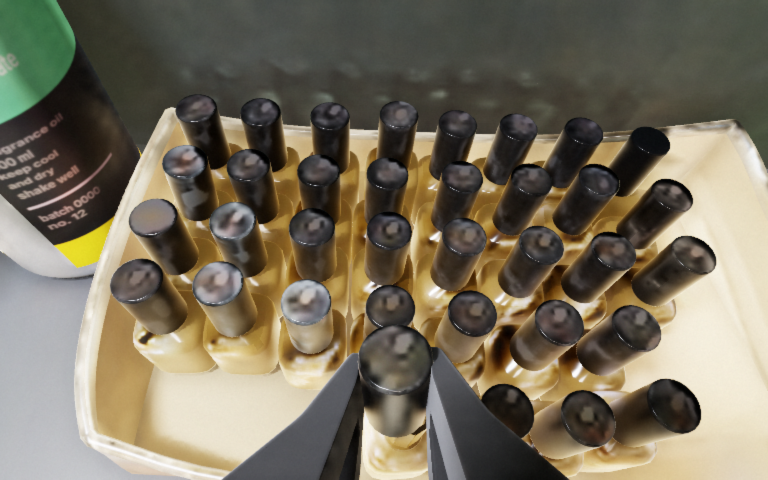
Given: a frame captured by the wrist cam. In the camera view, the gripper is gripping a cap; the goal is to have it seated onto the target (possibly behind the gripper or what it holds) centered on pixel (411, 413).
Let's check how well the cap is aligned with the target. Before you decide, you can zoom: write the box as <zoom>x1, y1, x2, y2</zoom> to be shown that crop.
<zoom>290, 310, 460, 480</zoom>
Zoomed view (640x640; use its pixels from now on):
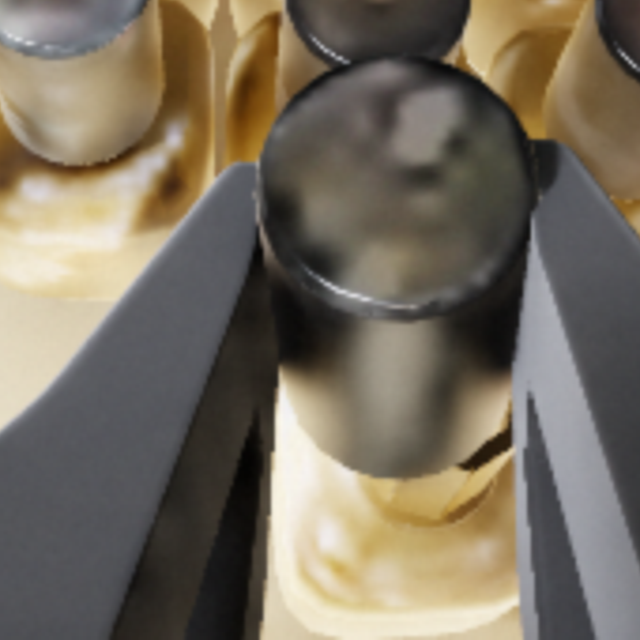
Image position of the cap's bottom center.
(398, 364)
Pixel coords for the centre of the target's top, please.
(458, 389)
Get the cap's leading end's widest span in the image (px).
235 px
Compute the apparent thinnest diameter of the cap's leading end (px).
232 px
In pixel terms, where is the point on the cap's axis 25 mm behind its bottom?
(397, 209)
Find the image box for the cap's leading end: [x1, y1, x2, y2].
[281, 252, 514, 485]
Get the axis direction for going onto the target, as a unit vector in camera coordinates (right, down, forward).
[-0.07, 0.51, 0.86]
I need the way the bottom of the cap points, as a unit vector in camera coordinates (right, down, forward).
[0.02, 0.62, 0.78]
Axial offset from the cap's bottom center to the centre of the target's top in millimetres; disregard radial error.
Can't tell exactly from nearly end-on: about 4 to 19 mm. A look from the side would help.
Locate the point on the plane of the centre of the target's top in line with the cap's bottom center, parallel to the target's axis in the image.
(379, 410)
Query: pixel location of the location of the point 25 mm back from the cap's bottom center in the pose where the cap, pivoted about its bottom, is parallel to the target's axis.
(437, 268)
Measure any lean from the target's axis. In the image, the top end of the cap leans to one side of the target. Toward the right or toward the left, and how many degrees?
Toward the left, 4.9°
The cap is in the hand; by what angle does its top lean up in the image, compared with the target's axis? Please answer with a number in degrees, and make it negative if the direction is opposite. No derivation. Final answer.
7.8
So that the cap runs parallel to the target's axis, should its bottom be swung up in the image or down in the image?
up
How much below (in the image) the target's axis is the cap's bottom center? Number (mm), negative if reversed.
2
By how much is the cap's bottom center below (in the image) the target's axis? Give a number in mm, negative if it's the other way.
2
